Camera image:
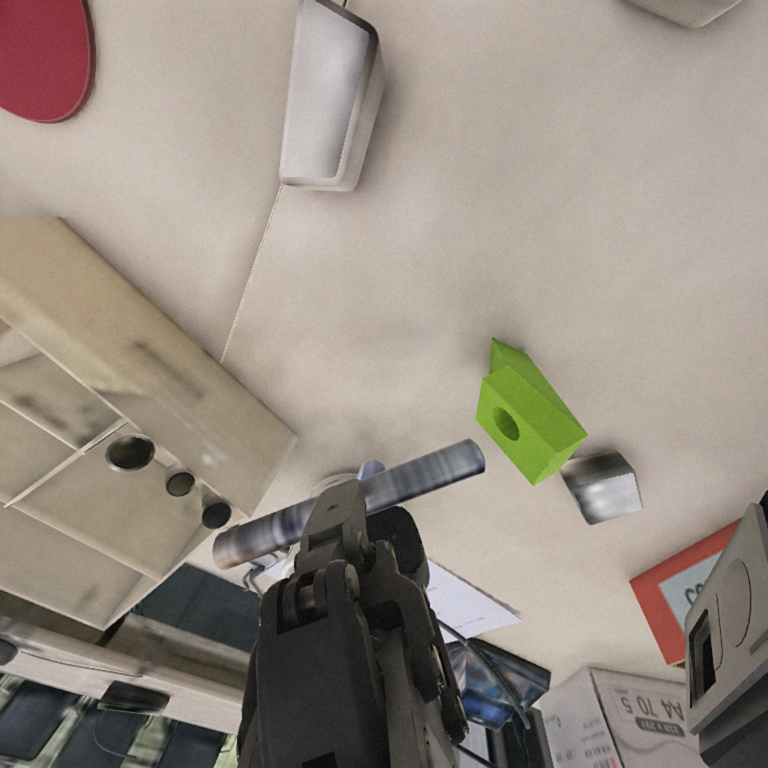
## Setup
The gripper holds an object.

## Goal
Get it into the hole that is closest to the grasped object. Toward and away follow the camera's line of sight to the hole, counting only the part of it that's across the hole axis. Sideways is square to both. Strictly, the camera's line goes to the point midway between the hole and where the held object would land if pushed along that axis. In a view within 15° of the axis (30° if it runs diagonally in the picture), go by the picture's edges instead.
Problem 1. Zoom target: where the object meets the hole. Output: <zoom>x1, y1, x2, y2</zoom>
<zoom>300, 360, 520, 580</zoom>
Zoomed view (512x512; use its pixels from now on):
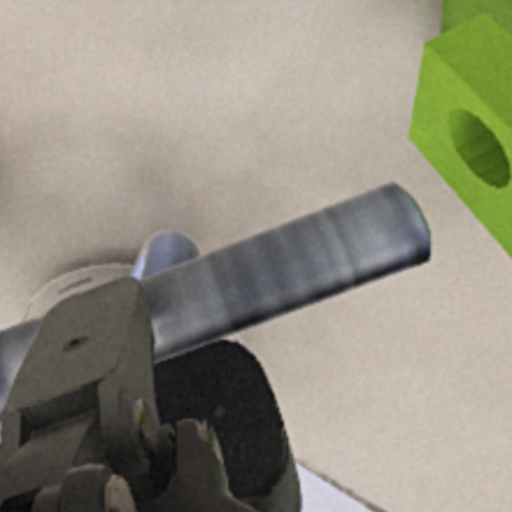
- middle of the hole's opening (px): (477, 147)
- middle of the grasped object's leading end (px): (416, 217)
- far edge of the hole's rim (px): (461, 158)
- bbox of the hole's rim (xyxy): [447, 107, 511, 188]
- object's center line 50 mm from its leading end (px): (211, 295)
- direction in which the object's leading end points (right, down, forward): [0.94, -0.34, 0.04]
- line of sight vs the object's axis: 75 degrees
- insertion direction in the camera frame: [0.89, -0.43, 0.16]
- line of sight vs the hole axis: 64 degrees
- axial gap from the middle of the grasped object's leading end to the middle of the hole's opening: 17.4 mm

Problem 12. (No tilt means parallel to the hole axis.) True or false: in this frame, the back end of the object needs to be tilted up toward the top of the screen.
False

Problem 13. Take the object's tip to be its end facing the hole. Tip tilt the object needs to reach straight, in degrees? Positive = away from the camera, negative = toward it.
+4°

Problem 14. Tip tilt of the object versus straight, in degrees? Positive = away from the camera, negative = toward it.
-4°

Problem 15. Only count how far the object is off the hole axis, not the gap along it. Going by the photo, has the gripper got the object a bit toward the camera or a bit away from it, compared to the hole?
A bit away from the camera, 9.5 mm.
